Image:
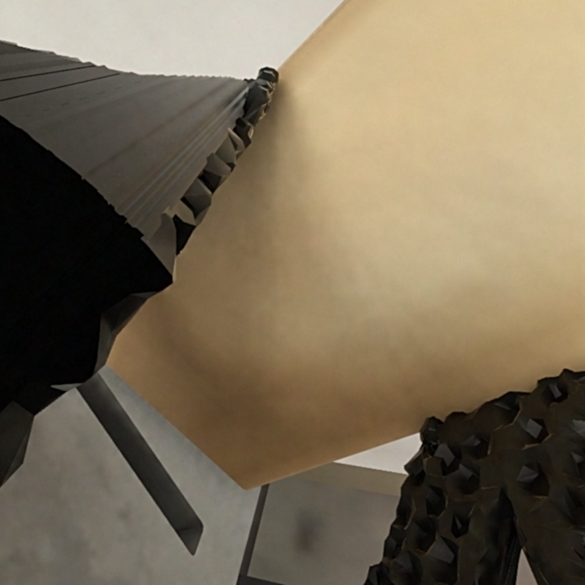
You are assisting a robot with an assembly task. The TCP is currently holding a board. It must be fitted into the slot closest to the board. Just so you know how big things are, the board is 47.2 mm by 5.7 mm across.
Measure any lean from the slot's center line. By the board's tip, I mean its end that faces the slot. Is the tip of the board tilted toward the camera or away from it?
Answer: away

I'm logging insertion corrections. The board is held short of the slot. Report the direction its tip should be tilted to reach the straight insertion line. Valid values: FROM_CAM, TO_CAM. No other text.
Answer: TO_CAM

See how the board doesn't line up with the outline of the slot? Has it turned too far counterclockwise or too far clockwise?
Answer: counterclockwise

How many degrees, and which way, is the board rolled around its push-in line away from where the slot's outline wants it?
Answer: 6.6° counterclockwise.

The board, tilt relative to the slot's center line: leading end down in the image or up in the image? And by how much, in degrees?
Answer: Down, 5.3 degrees

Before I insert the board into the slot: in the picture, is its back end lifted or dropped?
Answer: Lifted
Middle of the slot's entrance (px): [125, 434]
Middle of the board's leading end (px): [151, 389]
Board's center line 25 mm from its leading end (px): [238, 334]
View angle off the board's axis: 37.2 degrees
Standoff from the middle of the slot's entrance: 9.5 mm
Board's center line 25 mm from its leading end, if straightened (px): [266, 343]
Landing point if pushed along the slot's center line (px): [114, 403]
